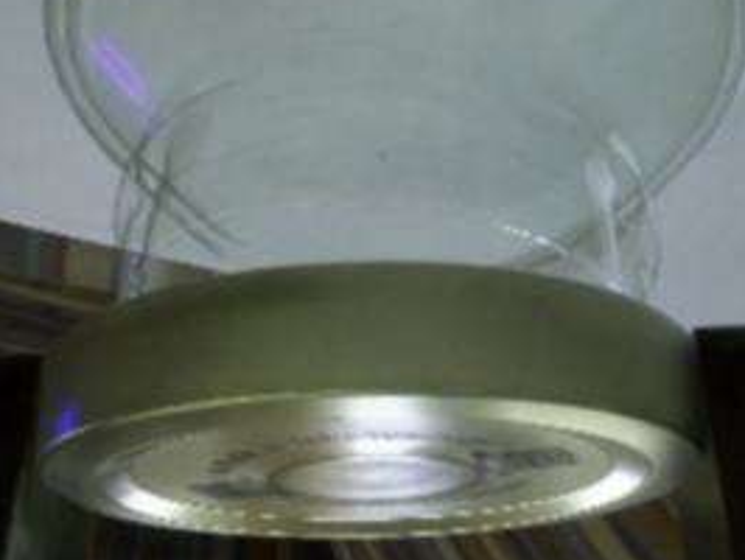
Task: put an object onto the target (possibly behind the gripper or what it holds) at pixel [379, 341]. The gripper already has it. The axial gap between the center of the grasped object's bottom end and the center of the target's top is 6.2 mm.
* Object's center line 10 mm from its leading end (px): (374, 478)
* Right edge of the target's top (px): (642, 361)

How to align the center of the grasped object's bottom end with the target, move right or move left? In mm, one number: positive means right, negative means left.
0

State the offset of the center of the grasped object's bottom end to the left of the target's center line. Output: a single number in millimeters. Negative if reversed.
0
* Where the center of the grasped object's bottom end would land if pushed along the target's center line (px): (376, 330)
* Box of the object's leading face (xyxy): [45, 258, 694, 456]
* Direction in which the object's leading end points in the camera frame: [-0.02, -0.92, 0.38]

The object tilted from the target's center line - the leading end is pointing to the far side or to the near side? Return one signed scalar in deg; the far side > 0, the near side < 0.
-7
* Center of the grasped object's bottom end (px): (372, 383)

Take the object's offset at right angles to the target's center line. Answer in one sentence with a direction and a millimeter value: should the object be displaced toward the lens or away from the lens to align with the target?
It should be displaced 3 mm away from the lens.

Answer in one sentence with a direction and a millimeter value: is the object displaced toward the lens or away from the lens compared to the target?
It is displaced 3 mm toward the lens.
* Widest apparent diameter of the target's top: 529 px
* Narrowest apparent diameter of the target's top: 242 px
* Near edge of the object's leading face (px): (386, 257)

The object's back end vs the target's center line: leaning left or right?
Right

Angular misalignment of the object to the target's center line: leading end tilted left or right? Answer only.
Left
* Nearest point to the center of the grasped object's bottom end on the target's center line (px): (376, 393)
